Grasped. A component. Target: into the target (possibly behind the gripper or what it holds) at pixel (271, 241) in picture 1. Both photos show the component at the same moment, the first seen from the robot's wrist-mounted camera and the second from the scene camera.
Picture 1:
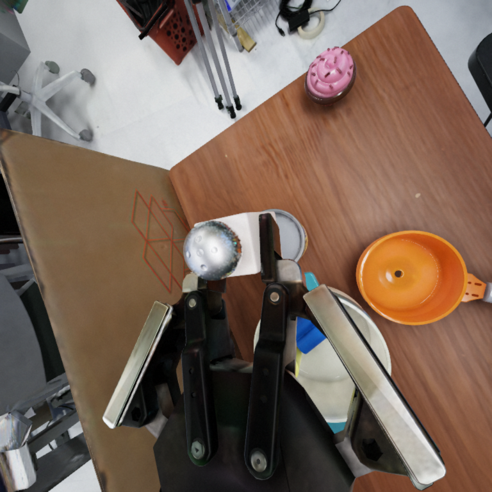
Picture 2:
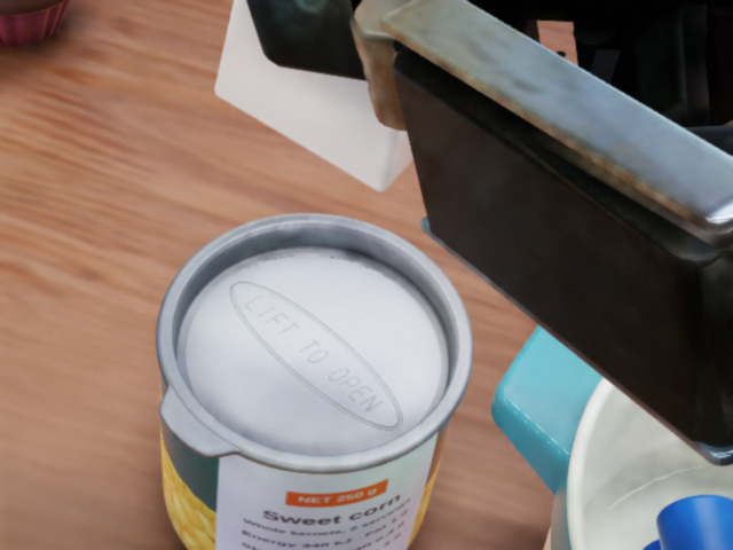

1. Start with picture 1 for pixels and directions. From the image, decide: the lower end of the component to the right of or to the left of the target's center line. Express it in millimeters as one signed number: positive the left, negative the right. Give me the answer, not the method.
-3.7
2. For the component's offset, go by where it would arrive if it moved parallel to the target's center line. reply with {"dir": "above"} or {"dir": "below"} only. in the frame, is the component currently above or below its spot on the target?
{"dir": "above"}
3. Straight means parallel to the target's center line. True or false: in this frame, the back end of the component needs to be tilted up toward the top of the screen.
True
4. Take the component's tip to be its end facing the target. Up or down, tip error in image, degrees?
Up 3°
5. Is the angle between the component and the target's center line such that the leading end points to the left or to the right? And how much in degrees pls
Left, 1 degree
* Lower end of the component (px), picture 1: (255, 240)
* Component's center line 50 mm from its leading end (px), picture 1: (228, 246)
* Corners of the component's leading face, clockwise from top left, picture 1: (229, 221), (274, 211), (283, 260), (238, 266)
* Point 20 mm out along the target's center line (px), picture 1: (266, 241)
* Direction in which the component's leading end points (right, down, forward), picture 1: [0.32, -0.09, 0.94]
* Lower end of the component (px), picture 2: (351, 90)
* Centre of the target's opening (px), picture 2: (316, 332)
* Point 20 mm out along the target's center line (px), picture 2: (323, 271)
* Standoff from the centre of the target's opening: 65.7 mm
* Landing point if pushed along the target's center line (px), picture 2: (323, 318)
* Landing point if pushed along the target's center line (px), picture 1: (275, 239)
